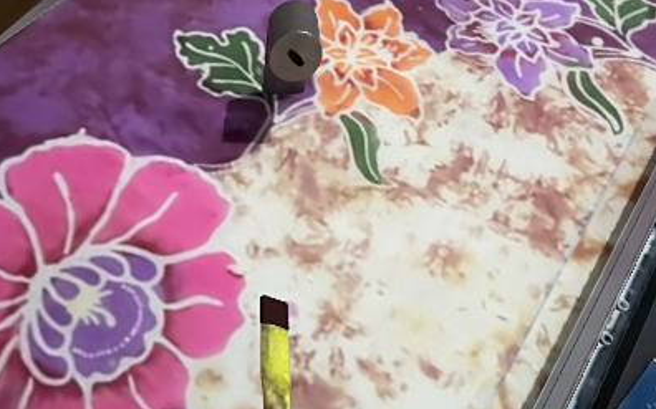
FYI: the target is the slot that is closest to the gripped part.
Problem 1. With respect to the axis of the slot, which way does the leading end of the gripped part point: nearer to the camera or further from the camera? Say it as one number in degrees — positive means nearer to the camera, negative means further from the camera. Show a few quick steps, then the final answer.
If it were straight, the gripped part would be seen about 61° from end-on
It's seen about 61° from end-on
Its back end leans 61 - 61 = 0°
Final answer: 0

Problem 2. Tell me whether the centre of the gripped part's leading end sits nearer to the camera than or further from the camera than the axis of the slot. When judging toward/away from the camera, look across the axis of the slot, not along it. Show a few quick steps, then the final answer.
Leading end at [273, 299], slot at [295, 58]
Gap along the axis ≈ 138.9 mm
Pushed straight in, it lands at [266, 46]
Its miss has a component of 15.7 px nearer to the camera
Scale that way ≈ 1.94 px/mm
Offset = 15.7 / 1.94 = 8.1 mm
Final answer: nearer
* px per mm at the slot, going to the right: 2.1
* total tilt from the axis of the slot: 0°
